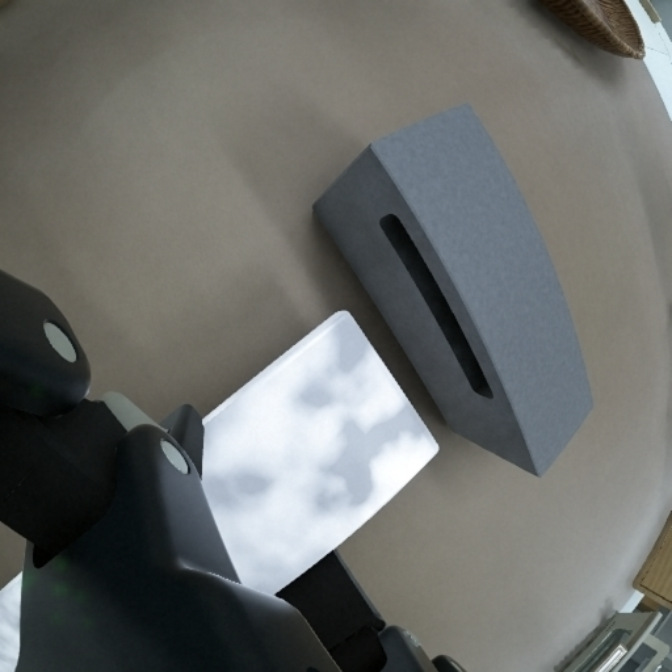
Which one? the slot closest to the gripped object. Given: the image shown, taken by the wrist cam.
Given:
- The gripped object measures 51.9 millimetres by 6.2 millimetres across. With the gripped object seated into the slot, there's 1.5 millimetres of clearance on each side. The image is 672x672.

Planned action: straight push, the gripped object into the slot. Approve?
Not yet. Swing the gripped object's back end 3° up in the image and 5° farther from the camera, pivoting on its leading end. Roll it 2° clockwise, as seen from its back end. Move the gripped object 5.7 mm up in the image and 17.0 mm closer to the camera. Then guide it straight in.
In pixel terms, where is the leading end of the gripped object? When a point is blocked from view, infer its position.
(396, 384)
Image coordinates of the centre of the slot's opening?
(443, 315)
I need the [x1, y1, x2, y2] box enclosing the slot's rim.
[376, 211, 496, 401]
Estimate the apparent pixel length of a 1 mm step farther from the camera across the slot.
1.9
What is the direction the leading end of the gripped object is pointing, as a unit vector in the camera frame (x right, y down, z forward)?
[0.74, -0.61, 0.28]
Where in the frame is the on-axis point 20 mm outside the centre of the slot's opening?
(382, 366)
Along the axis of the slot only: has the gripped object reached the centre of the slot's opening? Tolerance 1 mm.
no
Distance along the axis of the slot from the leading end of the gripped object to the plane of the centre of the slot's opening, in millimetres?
16.1 mm
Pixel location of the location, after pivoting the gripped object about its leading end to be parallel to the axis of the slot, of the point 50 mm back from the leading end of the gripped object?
(252, 498)
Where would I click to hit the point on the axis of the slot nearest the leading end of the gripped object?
(395, 356)
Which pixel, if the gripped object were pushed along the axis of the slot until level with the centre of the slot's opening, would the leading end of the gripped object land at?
(436, 349)
